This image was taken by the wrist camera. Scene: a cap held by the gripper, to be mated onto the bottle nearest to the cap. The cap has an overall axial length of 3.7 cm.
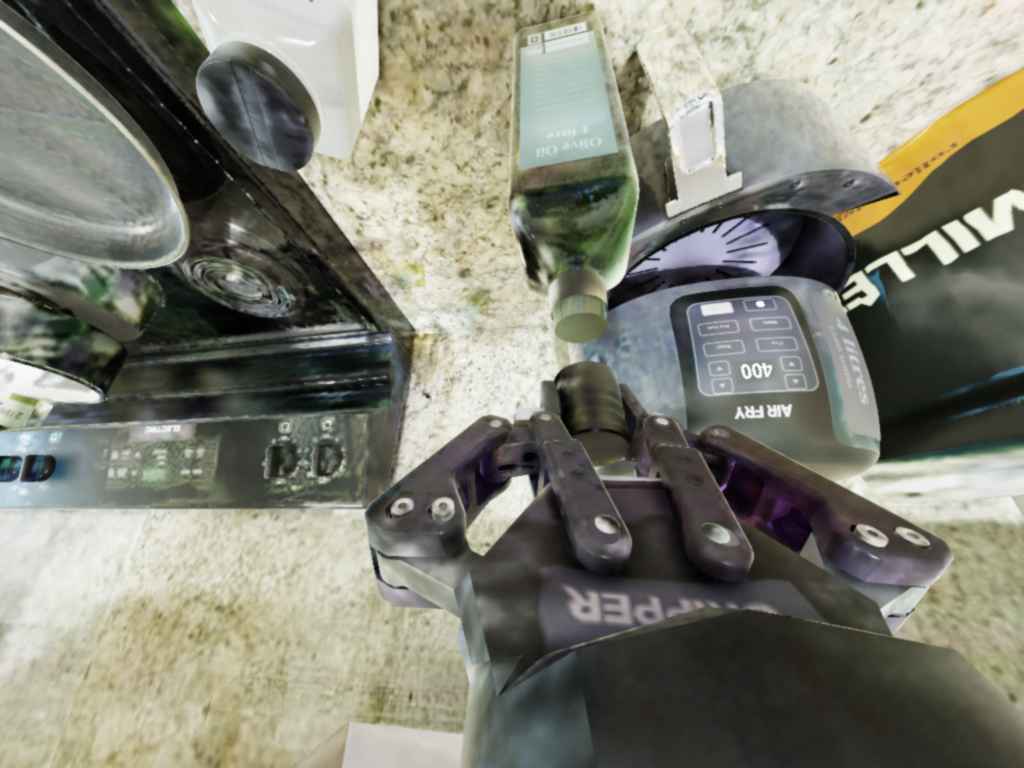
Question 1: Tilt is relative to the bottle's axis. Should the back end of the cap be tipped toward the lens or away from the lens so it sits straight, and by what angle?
Away from the lens, 15°

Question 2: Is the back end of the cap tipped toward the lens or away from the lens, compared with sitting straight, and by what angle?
Toward the lens, 15°

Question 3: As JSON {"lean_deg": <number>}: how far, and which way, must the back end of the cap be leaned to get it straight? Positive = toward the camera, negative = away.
{"lean_deg": -15}

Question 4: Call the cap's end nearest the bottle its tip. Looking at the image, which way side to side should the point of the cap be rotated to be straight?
Right

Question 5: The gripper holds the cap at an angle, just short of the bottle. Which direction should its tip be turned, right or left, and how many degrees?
Right, 2 degrees
